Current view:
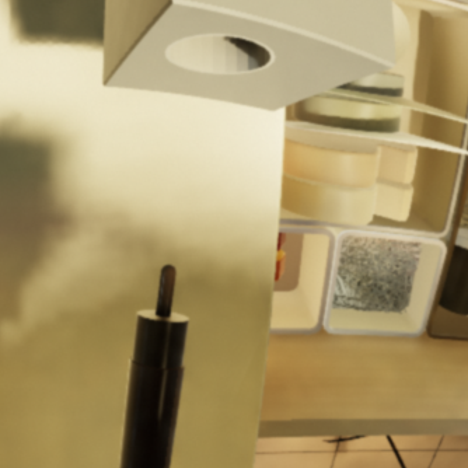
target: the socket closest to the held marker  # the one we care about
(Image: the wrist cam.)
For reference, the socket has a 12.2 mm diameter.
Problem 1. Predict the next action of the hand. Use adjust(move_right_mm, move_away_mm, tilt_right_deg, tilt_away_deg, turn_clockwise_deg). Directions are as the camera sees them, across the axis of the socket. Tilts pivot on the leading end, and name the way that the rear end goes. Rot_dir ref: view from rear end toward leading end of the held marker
adjust(5.5, 0.5, 6, -6, 0)
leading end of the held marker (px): (169, 264)
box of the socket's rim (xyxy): [169, 35, 271, 72]
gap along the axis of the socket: 28 mm
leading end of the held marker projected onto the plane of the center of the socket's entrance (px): (173, 52)
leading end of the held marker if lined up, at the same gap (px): (216, 266)
